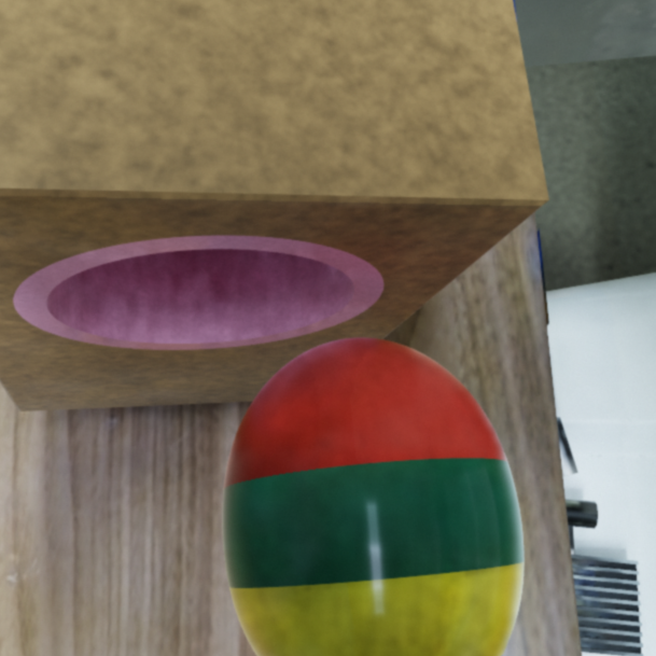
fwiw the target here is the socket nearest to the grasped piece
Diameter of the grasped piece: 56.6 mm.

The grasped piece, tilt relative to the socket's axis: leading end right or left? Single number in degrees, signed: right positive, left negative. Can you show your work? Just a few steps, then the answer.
Leading end at [347, 341]
50 mm back along its center line: [378, 597]
If it were straight, that would be at [374, 598]
The difference has a component of 4.8 px right
At about 5.3 px/mm, that's 4.8 / 5.3 = 0.9 mm
Its tail end leans asin(0.9 / 50) = 1° that way, so its leading end points left
Answer: -1

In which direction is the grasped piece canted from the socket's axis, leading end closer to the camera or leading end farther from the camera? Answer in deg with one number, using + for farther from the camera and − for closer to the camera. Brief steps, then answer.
If it were straight, the grasped piece would be seen about 76° from end-on
It's seen about 77° from end-on
Its tail end leans 77 - 76 = 1° farther from the camera, so its leading end points closer to the camera
Answer: -1

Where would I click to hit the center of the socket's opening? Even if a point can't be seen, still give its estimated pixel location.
[205, 304]

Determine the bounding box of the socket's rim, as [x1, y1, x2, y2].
[47, 249, 354, 343]

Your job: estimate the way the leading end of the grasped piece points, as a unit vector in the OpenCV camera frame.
[-0.10, -0.96, 0.24]

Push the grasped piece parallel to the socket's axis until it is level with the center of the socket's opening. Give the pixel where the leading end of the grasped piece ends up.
[343, 296]

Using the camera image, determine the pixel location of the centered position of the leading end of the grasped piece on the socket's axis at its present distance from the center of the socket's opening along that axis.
[207, 350]
